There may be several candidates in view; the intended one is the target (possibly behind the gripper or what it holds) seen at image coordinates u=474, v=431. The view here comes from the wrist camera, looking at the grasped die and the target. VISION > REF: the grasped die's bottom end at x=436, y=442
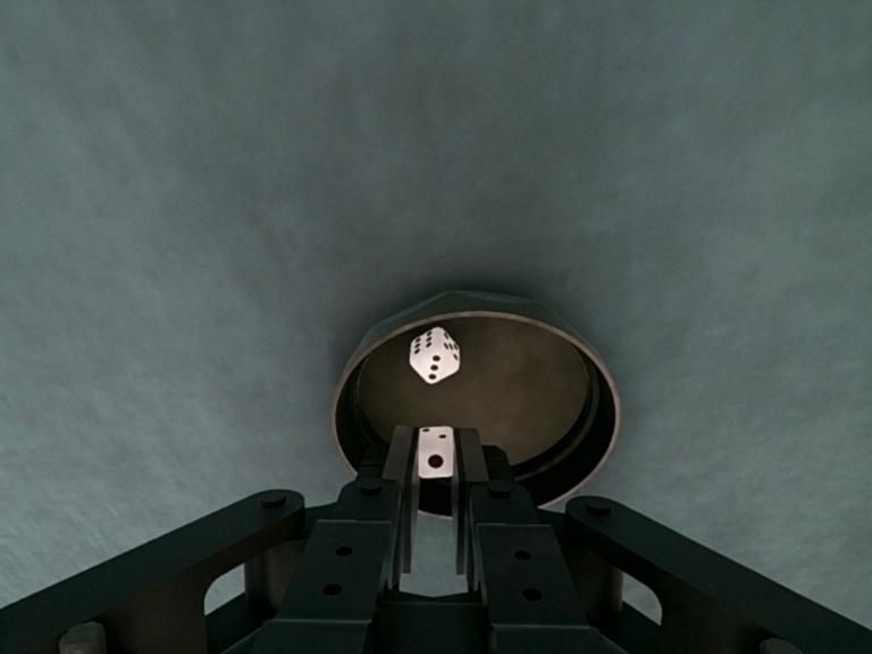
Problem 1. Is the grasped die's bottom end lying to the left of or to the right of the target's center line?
left
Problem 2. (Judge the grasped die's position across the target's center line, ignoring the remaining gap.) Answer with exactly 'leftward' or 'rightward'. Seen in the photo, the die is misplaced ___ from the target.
leftward
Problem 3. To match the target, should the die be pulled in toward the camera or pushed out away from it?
Pulled in
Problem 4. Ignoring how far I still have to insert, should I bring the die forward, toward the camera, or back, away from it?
I should bring it forward.
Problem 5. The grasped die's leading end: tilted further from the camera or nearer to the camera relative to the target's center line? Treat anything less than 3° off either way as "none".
further
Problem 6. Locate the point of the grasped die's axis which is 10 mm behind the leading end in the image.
x=435, y=459
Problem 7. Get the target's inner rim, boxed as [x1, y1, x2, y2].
[335, 316, 615, 517]
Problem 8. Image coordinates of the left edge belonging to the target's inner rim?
x=335, y=432
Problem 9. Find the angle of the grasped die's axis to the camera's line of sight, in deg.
26
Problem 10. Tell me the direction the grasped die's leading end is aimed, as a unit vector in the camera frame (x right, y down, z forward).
[0.01, -0.25, 0.97]
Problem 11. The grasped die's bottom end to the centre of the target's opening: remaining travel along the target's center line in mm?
3.4 mm
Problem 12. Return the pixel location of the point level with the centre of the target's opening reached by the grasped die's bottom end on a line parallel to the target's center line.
x=436, y=433
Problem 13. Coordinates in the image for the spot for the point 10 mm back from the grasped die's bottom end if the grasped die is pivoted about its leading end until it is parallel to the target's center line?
x=435, y=470
